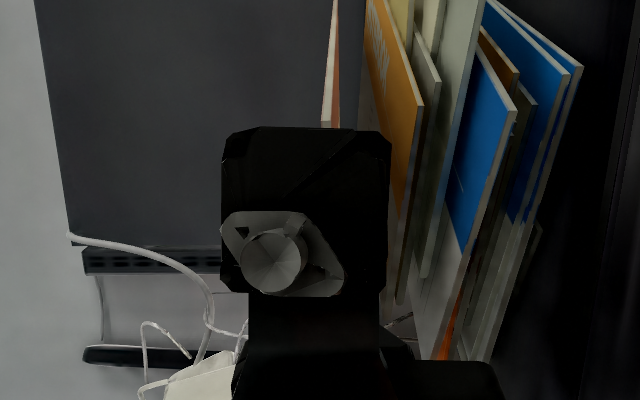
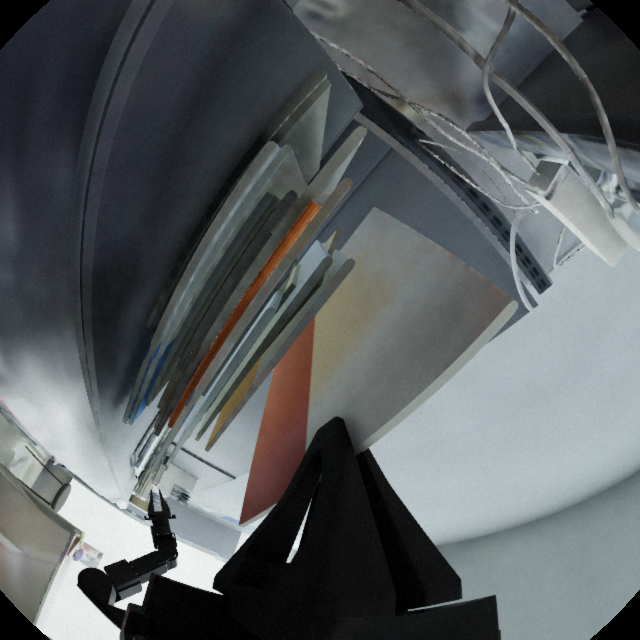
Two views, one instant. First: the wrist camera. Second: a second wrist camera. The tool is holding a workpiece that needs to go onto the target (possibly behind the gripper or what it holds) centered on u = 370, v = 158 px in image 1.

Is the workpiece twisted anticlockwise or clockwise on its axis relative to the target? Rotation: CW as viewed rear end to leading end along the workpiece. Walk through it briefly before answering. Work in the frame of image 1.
Across its leading end, its midline runs from [335, 34] to [339, 286]
Matched to the target, that would run from [335, 44] to [340, 271]
So it's rolled about 10° anticlockwise
Answer: anticlockwise
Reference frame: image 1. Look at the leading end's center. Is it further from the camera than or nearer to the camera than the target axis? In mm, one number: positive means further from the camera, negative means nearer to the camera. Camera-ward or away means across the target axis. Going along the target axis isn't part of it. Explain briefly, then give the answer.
Image 1: leading end at [338, 179], target at [370, 158]
Image 2: leading end at [326, 319], target at [304, 290]
Let g be the gap along the axis, d the offset away from image 1's camera, and s the offset downward in image 1
s ≈ 12.9 mm
In image 1 it looks 20.1 mm out along the axis: 0.99 g + 0.12 d = 20.1
In image 2 it looks 7.3 mm across the axis (down is positive): -0.73 d - 0.68 s = 7.3
Solving: g = 23.0 mm, d = -22.0 mm
Answer: -22.0
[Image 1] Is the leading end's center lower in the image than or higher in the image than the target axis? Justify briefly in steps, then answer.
Leading end at [338, 179], target at [370, 158]
Gap along the axis ≈ 22.8 mm
Pushed straight on, it lands at [375, 178]
Its miss has a component of 20.1 px toward the bottom of the picture
Scale that way ≈ 1.56 px/mm
Offset = 20.1 / 1.56 = 12.9 mm
Answer: lower
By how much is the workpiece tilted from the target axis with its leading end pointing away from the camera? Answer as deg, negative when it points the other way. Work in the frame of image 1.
-4
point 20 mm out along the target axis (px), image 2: [324, 305]
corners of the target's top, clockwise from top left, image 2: [326, 244], [357, 263], [255, 394], [284, 301]
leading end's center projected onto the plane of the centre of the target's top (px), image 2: [301, 301]
